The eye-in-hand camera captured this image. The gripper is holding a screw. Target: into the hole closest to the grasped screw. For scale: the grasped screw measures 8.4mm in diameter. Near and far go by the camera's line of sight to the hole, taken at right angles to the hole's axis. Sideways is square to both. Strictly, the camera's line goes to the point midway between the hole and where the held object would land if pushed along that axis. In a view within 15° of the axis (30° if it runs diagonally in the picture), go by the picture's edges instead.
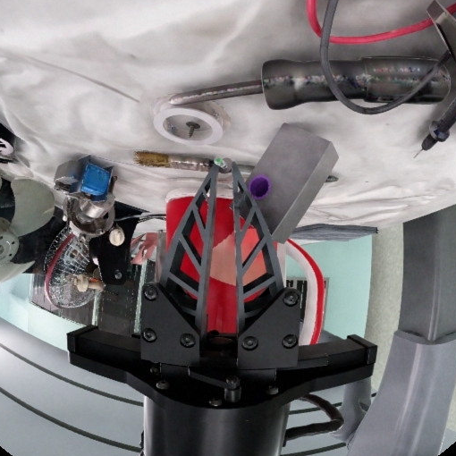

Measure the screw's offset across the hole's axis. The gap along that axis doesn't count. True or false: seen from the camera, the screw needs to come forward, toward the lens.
True
